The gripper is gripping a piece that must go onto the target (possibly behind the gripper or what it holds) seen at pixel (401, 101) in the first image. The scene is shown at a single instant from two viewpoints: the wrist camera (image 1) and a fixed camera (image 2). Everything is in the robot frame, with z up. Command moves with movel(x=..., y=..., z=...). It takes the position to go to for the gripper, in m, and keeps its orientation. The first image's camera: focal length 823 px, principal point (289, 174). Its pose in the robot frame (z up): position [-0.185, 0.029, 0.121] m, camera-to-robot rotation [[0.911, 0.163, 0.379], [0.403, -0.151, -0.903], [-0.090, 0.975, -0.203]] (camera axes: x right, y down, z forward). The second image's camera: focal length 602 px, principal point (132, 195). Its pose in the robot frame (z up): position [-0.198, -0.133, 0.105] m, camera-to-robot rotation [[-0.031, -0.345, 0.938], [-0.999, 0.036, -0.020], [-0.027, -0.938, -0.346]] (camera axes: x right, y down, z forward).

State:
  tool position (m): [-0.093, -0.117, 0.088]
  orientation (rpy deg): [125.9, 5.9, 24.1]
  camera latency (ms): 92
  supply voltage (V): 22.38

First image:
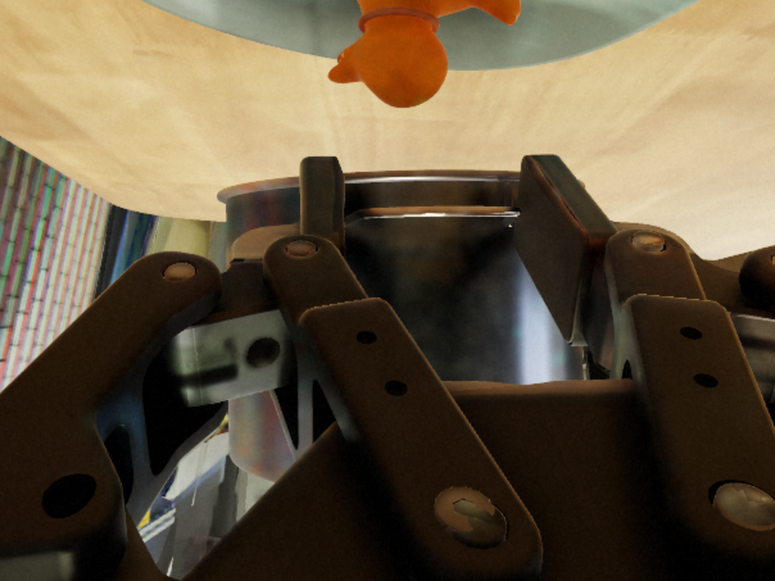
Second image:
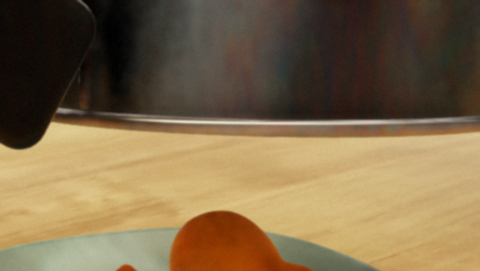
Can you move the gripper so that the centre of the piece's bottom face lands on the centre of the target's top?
movel(x=-0.096, y=-0.112, z=0.065)
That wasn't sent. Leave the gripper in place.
movel(x=-0.093, y=-0.117, z=0.088)
